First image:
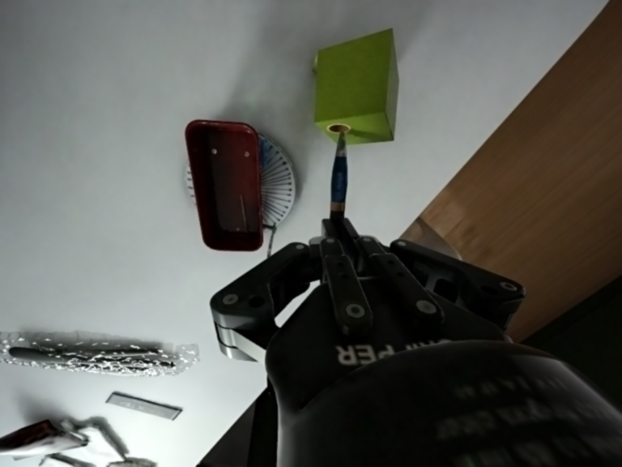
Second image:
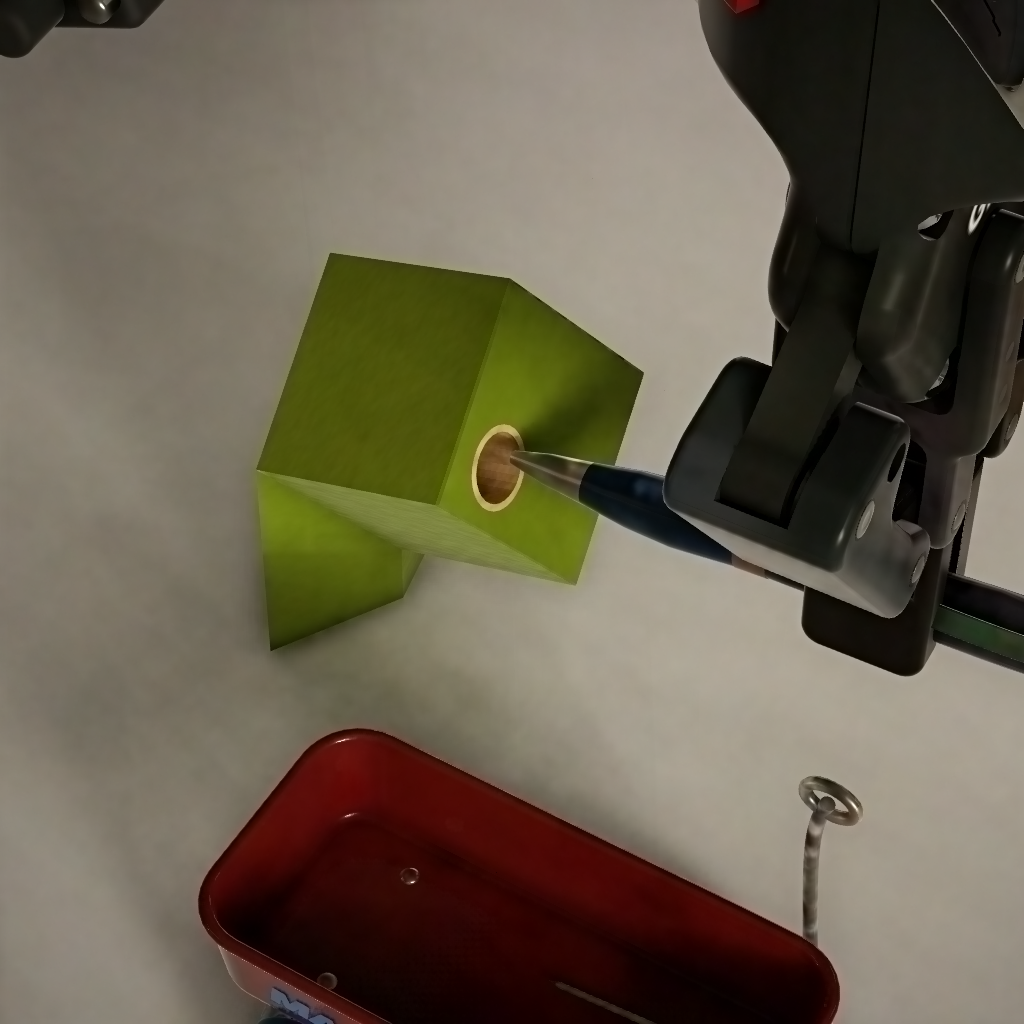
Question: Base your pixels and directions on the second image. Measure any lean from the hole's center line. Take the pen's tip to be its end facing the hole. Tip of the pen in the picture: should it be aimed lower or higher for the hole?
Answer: lower
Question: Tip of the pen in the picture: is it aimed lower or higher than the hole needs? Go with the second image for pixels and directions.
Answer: higher
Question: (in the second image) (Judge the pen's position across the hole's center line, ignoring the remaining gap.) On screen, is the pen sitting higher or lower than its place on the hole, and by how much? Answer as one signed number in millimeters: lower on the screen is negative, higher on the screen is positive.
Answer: +2.3 mm
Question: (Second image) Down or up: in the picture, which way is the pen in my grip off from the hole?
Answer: up
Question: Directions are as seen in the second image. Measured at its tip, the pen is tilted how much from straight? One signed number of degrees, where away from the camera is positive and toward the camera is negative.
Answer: -13°
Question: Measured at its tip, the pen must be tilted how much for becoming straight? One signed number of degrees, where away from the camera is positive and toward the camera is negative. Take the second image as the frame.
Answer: +13°
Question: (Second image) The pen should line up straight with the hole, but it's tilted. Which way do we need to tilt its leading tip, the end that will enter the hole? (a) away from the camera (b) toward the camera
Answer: a
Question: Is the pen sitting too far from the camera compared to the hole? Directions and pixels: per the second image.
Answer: Yes
